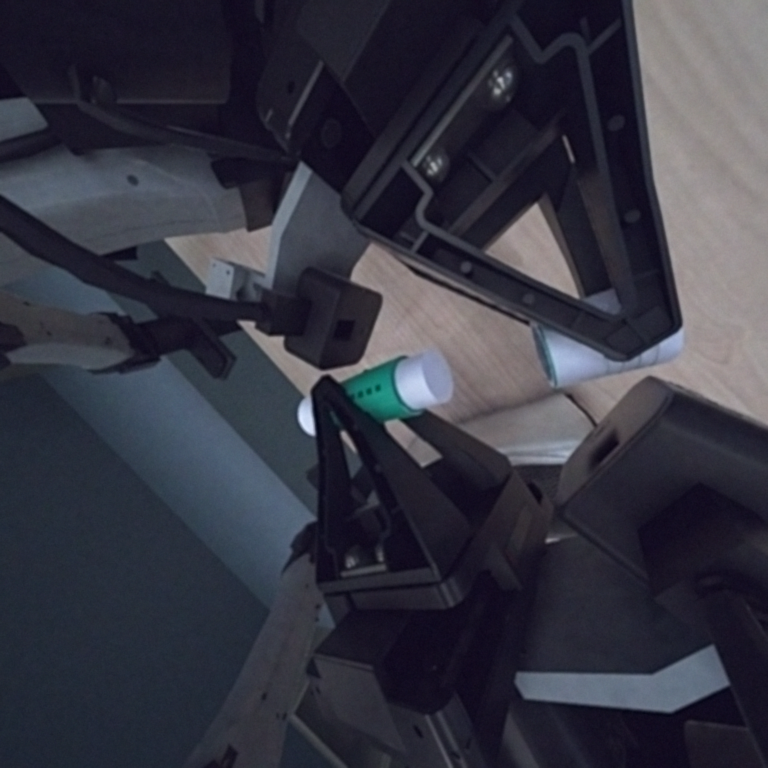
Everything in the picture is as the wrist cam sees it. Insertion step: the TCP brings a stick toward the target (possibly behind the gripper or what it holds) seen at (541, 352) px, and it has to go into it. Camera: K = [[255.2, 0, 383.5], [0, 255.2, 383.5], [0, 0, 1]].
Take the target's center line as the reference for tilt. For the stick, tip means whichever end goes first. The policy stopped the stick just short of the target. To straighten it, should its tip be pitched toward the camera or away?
Its tip should be pitched away from the camera.
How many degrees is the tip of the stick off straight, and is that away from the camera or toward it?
15°, toward the camera
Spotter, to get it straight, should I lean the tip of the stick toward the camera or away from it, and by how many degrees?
Away from the camera, 15°
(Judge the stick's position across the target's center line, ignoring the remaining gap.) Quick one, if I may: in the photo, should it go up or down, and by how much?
Down, 3 mm
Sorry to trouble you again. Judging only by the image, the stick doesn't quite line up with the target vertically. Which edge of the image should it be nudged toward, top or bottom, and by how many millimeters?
Bottom, 3 mm
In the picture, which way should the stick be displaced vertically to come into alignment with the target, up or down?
Down
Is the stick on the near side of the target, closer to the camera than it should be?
Yes
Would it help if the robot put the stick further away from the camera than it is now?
Yes
